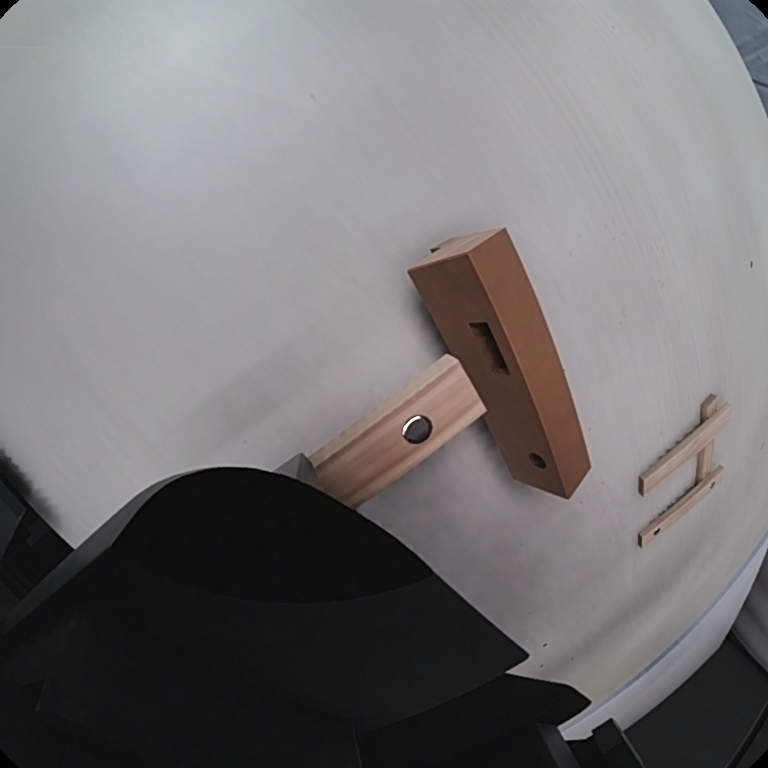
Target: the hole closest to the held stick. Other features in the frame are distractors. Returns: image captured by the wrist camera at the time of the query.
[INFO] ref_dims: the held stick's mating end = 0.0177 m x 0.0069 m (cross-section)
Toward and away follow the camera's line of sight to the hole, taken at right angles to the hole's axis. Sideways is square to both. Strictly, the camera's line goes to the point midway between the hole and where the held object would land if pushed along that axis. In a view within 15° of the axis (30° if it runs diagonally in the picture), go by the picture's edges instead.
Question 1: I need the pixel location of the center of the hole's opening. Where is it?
(489, 349)
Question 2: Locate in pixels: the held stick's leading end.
(467, 382)
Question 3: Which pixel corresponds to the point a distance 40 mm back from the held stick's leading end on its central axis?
(344, 475)
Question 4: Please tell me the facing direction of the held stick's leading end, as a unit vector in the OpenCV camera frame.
[0.80, -0.60, 0.04]
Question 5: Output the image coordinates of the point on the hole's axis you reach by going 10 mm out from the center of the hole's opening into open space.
(470, 367)
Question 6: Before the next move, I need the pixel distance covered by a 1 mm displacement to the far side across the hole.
1.8
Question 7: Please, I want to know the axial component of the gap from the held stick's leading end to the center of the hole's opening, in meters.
0.0193 m
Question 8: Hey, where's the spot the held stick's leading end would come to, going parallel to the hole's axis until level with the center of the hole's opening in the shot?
(509, 341)
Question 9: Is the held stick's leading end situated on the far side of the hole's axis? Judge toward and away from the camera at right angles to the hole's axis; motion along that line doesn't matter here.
No
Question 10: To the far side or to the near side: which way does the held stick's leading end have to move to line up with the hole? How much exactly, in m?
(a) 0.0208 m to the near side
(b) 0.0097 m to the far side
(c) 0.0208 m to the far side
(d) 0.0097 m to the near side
b
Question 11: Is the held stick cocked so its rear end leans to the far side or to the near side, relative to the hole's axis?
Far side
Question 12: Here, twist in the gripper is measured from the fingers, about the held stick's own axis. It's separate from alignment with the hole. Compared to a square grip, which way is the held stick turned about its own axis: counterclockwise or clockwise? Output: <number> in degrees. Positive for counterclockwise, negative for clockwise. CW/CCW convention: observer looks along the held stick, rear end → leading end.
-0.2
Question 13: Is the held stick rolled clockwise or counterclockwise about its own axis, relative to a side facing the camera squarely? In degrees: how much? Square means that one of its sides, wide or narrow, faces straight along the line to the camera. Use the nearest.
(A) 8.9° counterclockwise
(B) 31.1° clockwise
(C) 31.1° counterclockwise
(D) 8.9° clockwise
B
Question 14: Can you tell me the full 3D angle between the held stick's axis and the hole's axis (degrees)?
16.9°
